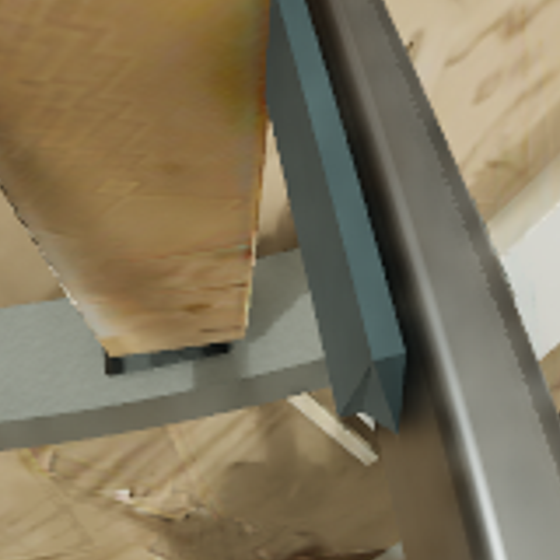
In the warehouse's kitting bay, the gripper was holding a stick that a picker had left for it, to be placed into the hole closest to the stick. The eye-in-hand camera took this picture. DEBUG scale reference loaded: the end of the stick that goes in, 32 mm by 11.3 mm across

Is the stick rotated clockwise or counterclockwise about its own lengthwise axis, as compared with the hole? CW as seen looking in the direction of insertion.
clockwise

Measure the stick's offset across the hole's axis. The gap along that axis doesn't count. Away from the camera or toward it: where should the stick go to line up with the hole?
Away from it

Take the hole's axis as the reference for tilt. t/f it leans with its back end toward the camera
true

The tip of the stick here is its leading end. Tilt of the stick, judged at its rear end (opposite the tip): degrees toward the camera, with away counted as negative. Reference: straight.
5°

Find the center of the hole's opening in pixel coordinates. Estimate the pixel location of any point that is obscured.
(165, 343)

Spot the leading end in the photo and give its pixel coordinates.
(174, 326)

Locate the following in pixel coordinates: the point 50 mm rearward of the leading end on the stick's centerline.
(159, 271)

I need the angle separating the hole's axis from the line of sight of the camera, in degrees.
16°

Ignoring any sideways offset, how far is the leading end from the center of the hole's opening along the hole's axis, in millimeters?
Can't tell exactly at this size: probably 9 to 32 mm. A closer look would settle it.

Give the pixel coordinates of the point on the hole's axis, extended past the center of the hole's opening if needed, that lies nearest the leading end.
(158, 322)

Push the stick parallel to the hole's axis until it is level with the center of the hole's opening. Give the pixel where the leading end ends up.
(179, 346)

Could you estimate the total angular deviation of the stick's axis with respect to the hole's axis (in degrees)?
5°
